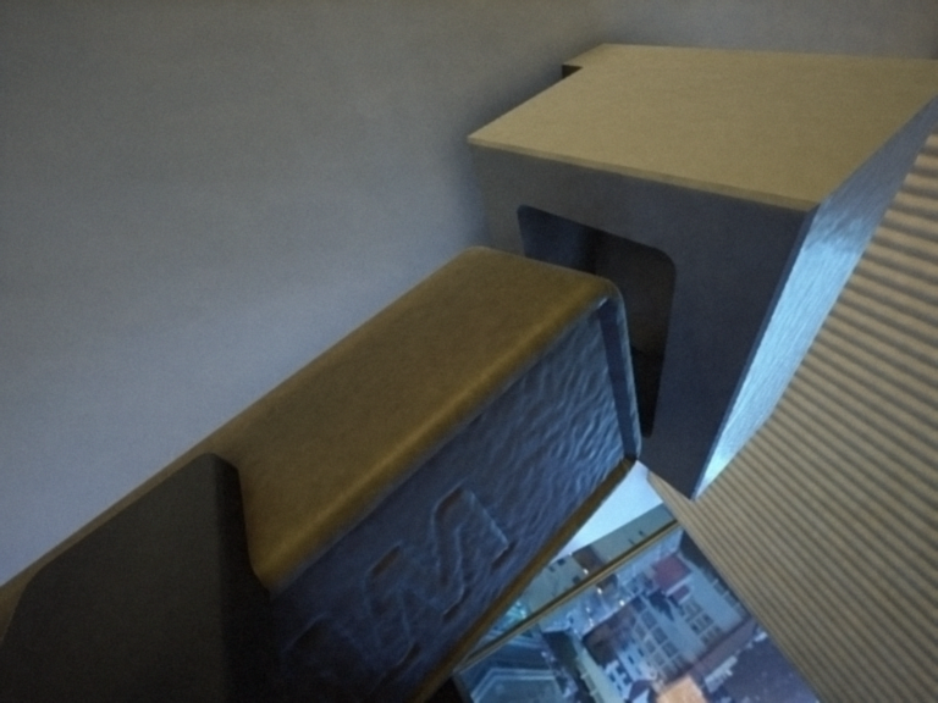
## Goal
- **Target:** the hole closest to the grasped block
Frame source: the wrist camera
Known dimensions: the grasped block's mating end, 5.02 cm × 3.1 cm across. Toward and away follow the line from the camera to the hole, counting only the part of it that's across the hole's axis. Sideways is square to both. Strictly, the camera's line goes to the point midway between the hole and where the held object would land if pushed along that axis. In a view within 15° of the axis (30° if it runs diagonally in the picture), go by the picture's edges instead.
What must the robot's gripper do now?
Turn the grasped block 8° clockwise, as seen from its back end. Then slide it straight in.
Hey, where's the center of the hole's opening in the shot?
(589, 334)
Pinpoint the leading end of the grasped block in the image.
(572, 349)
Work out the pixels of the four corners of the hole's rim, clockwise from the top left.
(514, 201), (679, 256), (650, 443), (548, 370)
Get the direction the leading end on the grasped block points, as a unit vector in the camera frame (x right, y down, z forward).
[0.74, -0.61, 0.28]
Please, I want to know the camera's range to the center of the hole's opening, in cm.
8.2 cm
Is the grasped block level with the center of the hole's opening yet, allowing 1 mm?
no
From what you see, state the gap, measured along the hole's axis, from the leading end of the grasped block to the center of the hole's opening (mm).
5 mm
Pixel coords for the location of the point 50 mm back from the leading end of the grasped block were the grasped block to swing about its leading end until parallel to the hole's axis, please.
(366, 524)
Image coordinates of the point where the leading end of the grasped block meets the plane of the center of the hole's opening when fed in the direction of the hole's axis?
(589, 334)
